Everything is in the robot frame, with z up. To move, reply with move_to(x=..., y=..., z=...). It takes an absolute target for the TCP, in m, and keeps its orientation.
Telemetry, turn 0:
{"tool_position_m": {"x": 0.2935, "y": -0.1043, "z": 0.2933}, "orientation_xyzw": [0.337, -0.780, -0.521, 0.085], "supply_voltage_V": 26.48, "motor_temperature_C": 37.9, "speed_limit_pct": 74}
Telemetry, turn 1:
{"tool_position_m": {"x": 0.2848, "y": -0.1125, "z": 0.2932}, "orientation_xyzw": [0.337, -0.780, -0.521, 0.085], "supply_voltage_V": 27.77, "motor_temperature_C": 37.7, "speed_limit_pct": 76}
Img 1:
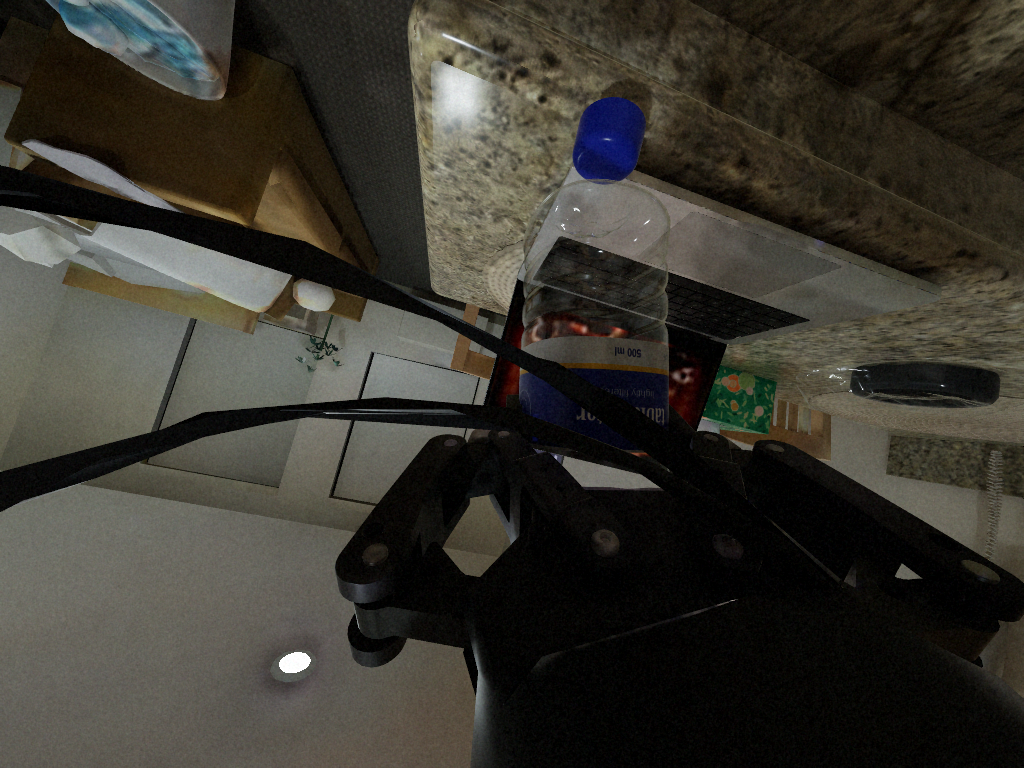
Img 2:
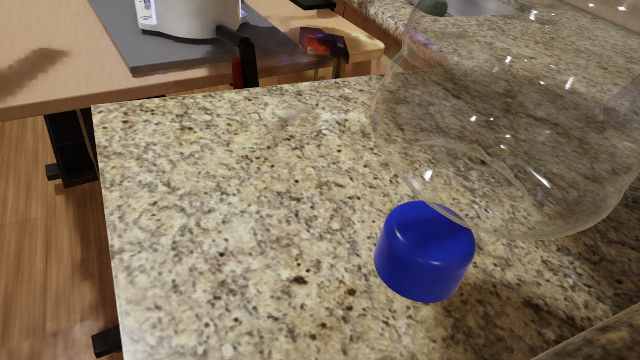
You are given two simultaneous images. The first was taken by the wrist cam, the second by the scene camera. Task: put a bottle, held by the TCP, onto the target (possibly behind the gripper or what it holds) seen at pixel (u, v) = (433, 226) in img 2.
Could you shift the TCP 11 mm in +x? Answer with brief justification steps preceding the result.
Now at {"x": 0.2848, "y": -0.1125, "z": 0.2932}
Move by {"x": 0.0110, "y": 0.0000, "z": 0.0000}
x: 0.2848 + 0.0110 = 0.2958
y: -0.1125 + 0.0000 = -0.1125
z: 0.2932 + 0.0000 = 0.2932
Answer: move_to(x=0.2958, y=-0.1125, z=0.2932)
